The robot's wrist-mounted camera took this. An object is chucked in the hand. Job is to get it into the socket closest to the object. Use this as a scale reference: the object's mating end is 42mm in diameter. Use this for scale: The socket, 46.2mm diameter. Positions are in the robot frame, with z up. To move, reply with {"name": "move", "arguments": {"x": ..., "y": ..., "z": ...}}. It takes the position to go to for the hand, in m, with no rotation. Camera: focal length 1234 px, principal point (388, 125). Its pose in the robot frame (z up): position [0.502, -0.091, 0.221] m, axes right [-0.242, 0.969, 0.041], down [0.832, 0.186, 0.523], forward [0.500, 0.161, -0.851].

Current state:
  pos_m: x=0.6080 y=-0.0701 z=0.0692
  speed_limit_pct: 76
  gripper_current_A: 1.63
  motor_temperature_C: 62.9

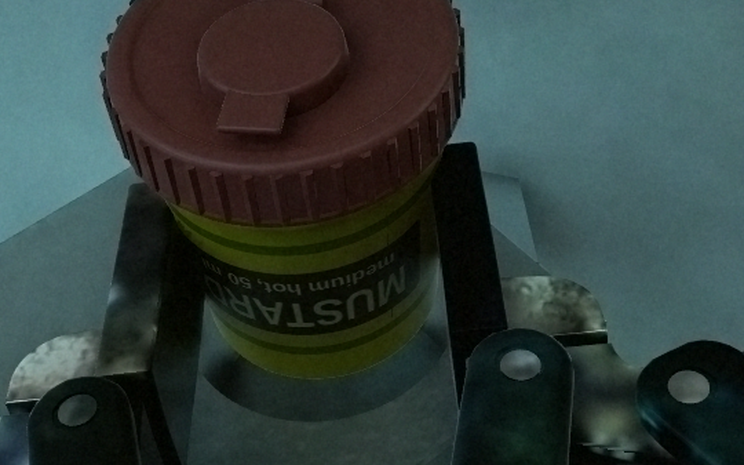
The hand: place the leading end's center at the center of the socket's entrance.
{"name": "move", "arguments": {"x": 0.6110, "y": -0.0701, "z": 0.0695}}

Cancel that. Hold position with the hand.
{"name": "move", "arguments": {"x": 0.6080, "y": -0.0701, "z": 0.0692}}
